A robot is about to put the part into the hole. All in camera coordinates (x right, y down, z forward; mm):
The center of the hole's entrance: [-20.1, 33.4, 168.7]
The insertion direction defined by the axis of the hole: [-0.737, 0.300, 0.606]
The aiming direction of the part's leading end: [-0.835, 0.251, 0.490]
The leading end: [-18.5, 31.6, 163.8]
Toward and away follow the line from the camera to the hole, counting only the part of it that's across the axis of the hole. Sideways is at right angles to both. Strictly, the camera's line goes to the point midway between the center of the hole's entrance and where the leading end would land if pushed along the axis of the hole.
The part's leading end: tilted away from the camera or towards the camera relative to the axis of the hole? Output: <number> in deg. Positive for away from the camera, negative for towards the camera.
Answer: -9
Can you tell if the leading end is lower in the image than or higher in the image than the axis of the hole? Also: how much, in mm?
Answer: Higher, 0.5 mm
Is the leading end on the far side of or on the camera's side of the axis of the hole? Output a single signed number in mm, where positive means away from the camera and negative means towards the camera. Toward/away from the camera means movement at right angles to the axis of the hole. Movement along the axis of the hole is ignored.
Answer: -2.7
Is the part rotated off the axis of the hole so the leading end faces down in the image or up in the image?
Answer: Up
